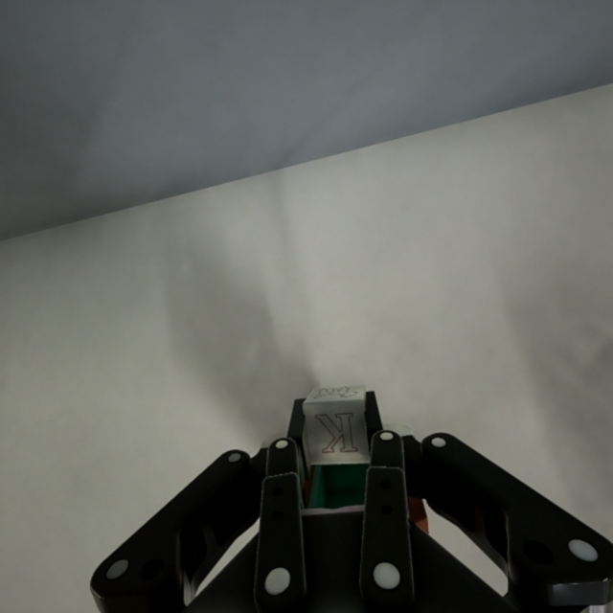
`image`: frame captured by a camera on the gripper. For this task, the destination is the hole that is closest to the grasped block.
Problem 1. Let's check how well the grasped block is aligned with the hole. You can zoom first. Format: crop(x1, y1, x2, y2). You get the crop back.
crop(240, 330, 430, 520)
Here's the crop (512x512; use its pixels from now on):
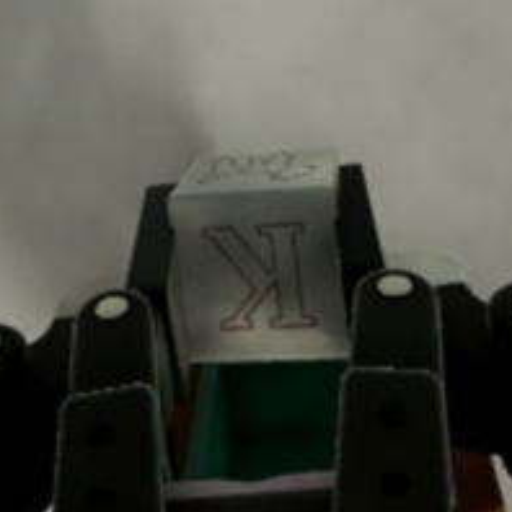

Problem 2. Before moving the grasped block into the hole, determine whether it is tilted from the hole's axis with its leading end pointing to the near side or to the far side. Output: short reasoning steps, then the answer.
Leading end at (277, 325)
30 mm back along its center line: (257, 170)
If it were straight, that would be at (257, 181)
The difference has a component of 14.5 px to the far side
At about 2.4 px/mm, that's 14.5 / 2.4 = 6.0 mm
Its tail end leans asin(6.0 / 30) = 12° that way, so its leading end points to the near side
Answer: Near side

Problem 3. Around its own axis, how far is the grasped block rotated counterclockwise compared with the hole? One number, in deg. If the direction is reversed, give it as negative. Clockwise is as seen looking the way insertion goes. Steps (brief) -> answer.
Across its leading end, its midline runs from (201, 327) to (357, 322)
Matched to the hole, that would run from (200, 329) to (357, 320)
So it's rolled about 3° clockwise
Answer: -3

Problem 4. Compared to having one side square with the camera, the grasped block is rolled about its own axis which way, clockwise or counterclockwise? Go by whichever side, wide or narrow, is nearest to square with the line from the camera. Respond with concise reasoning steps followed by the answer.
Across its leading end, its midline runs from (201, 327) to (357, 322)
Square to the camera, that would run from (199, 333) to (356, 317)
So it's rolled about 9° clockwise
Answer: Clockwise

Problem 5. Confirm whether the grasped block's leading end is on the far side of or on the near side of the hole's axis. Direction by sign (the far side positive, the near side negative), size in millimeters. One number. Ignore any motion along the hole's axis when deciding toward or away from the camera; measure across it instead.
10.3

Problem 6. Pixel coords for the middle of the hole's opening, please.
(293, 417)

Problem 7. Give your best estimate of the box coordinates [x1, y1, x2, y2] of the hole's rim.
[201, 358, 387, 486]

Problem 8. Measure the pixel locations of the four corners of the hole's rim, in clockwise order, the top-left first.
(218, 364), (373, 358), (387, 483), (201, 486)

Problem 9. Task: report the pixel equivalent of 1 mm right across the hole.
5.4

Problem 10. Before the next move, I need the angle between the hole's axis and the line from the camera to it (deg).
50°

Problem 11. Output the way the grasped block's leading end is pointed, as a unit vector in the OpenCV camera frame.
[0.13, 0.99, -0.02]

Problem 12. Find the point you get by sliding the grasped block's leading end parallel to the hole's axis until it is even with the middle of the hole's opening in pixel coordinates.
(285, 379)

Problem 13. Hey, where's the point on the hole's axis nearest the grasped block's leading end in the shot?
(285, 359)

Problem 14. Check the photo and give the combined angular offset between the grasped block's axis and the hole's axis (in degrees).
12°
